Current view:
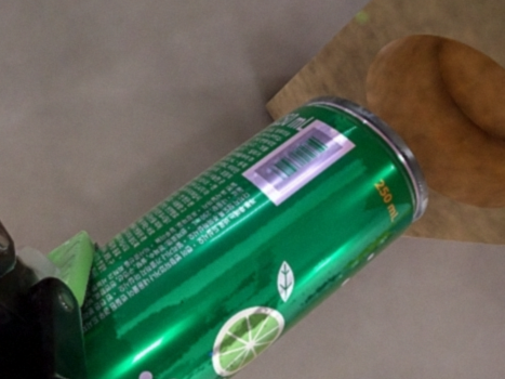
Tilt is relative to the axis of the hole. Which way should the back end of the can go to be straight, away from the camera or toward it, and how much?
Away from the camera, 5 degrees.
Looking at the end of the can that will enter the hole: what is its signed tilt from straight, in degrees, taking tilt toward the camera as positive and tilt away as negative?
-5°
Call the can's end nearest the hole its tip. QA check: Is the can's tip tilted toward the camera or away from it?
The tip is tilted 5° away from the camera.
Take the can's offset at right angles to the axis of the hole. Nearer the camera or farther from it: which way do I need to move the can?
Nearer the camera.
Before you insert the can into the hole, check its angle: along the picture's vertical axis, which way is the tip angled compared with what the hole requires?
Up
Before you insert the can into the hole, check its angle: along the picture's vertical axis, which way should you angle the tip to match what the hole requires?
Down
